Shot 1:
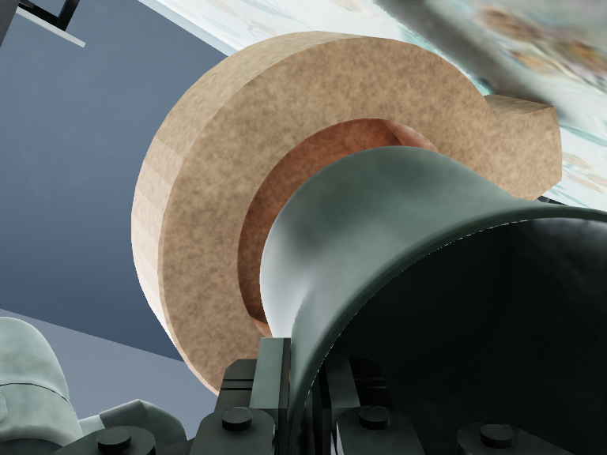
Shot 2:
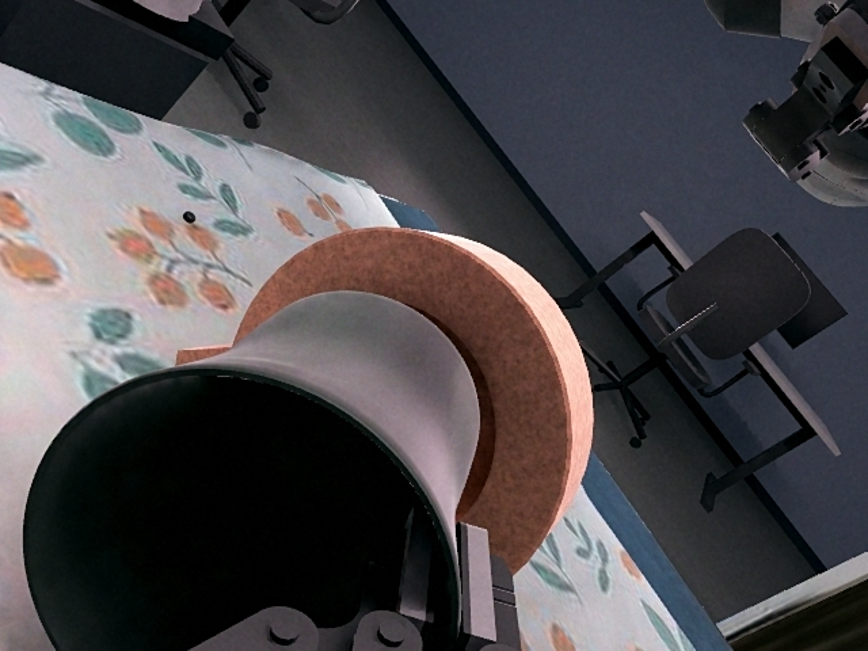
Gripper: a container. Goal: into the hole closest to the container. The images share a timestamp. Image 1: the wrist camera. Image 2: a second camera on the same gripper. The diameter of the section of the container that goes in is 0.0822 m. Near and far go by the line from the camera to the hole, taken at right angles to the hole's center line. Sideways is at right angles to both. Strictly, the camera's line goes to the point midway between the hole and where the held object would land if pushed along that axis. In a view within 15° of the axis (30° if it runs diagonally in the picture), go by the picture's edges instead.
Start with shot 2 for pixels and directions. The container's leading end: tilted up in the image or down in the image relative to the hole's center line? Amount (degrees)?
15° up

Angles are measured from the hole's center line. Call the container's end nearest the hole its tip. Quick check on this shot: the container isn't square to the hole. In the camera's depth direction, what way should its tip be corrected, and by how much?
Toward the camera, 10°

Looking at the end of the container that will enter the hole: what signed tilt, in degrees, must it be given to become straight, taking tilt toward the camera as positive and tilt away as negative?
10°

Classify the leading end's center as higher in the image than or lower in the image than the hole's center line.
higher

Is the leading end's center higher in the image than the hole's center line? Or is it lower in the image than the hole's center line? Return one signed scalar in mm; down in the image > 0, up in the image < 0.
-6

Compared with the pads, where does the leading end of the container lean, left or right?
right
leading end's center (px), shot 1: (387, 272)
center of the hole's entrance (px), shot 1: (356, 245)
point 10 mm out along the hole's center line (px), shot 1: (372, 255)
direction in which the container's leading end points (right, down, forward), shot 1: [-0.15, -0.27, 0.95]
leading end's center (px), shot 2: (354, 413)
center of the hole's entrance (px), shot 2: (378, 422)
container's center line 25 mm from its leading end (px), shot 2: (333, 443)
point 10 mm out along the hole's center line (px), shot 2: (364, 428)
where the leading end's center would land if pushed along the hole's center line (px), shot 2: (374, 405)
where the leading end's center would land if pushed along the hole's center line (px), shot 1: (364, 257)

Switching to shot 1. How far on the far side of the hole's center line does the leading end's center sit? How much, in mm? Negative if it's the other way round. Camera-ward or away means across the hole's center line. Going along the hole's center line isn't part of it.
6
